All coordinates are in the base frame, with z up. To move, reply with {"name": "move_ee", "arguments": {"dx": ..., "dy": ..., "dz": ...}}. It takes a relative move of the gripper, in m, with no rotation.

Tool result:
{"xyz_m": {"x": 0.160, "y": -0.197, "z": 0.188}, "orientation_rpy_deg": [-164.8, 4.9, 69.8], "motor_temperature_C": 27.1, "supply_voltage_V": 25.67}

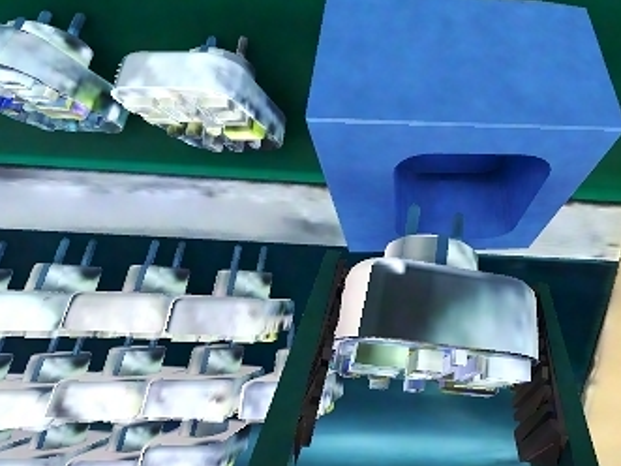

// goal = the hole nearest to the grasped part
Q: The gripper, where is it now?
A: {"x": 0.160, "y": -0.197, "z": 0.188}
